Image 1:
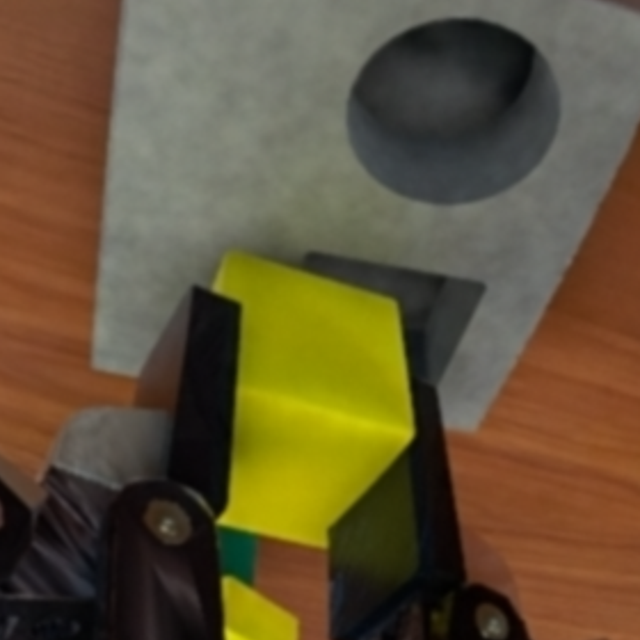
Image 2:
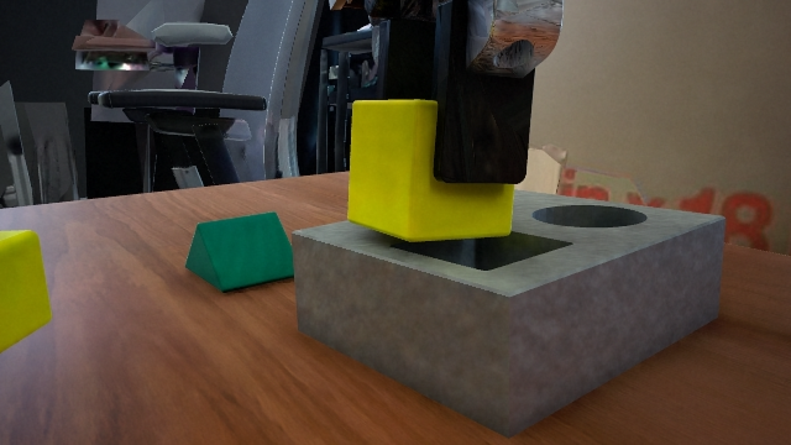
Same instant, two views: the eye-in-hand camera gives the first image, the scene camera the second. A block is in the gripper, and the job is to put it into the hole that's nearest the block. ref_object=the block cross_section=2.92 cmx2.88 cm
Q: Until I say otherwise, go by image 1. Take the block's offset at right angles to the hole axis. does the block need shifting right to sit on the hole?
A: yes
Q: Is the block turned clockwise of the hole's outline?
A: Yes.
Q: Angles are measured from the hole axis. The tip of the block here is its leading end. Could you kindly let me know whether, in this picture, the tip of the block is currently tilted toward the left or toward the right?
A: The tip is tilted toward the left.
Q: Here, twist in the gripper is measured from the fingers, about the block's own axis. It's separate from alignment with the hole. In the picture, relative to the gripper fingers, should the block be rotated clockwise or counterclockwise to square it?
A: It should be rotated clockwise.
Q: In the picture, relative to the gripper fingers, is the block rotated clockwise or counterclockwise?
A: It's rotated counterclockwise.
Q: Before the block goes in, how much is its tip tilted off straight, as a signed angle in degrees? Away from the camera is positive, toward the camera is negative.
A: +6°
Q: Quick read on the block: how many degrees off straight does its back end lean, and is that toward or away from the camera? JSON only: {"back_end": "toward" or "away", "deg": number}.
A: {"back_end": "toward", "deg": 6}
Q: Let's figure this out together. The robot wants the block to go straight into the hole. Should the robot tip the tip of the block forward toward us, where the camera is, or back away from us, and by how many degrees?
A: Forward toward us, 6 degrees.
